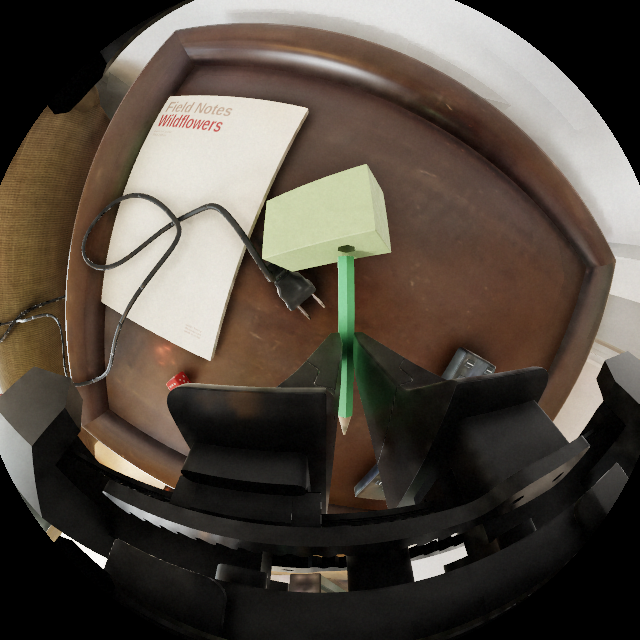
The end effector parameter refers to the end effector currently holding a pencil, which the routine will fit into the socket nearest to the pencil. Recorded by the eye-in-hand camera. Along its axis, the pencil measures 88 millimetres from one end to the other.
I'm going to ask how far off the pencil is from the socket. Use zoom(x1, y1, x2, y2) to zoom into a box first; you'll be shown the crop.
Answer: zoom(290, 210, 400, 320)
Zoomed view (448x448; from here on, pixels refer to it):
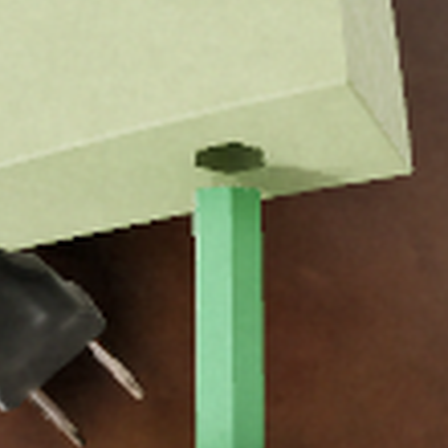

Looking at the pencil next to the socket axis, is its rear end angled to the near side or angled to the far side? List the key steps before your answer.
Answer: If it were straight, the pencil would be seen about 68° from end-on
It's seen about 82° from end-on
Its rear end leans 82 - 68 = 14° to the far side, so its leading end points to the near side
So: far side

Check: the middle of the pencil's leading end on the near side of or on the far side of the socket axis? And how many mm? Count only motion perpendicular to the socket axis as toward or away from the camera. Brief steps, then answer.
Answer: Leading end at (226, 190), socket at (231, 158)
Gap along the axis ≈ 2.4 mm
Pushed straight in, it lands at (225, 170)
Its miss has a component of 12.0 px to the far side
Scale that way ≈ 3.66 px/mm
Offset = 12.0 / 3.66 = 3.3 mm
So: far side, 3.3 mm

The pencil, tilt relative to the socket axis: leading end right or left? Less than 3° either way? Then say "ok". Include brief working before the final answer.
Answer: Leading end at (226, 190)
20 mm back along its center line: (229, 373)
If it were straight, that would be at (233, 369)
The difference has a component of 4.8 px left
At about 9.37 px/mm, that's 4.8 / 9.37 = 0.5 mm
Its rear end leans asin(0.5 / 20) = 1° that way, so its leading end points right
So: ok

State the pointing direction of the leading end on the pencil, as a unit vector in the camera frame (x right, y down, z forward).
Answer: [-0.01, -0.99, -0.12]
